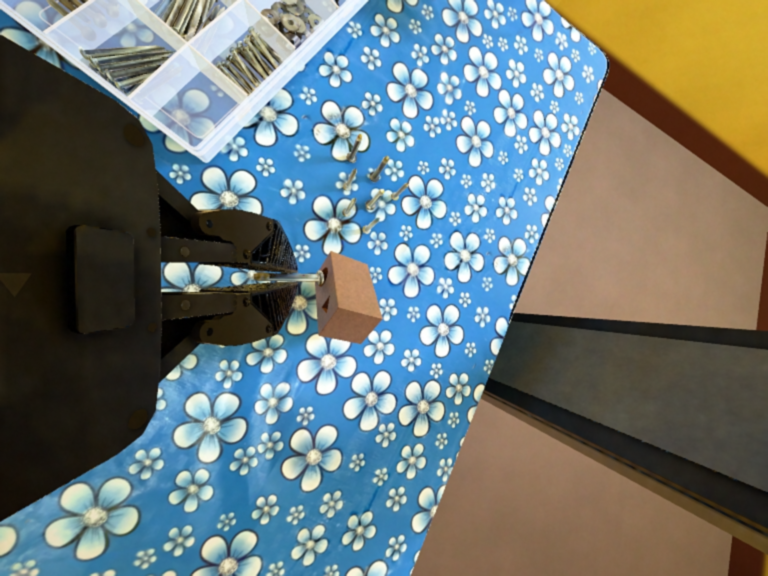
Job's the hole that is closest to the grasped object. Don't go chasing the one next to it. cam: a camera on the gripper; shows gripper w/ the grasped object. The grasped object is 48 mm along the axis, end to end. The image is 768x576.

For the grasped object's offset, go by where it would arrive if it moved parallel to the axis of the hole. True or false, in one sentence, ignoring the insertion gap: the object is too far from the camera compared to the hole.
False, it is not too far from the camera.

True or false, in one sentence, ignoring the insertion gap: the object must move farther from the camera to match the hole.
True, it must move farther from the camera.

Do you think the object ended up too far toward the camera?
Yes

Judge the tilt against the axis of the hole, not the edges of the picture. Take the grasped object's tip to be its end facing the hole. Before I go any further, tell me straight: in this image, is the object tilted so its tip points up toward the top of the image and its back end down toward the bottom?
Yes

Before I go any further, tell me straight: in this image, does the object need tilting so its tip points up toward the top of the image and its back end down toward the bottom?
No

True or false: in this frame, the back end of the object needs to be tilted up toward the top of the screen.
True
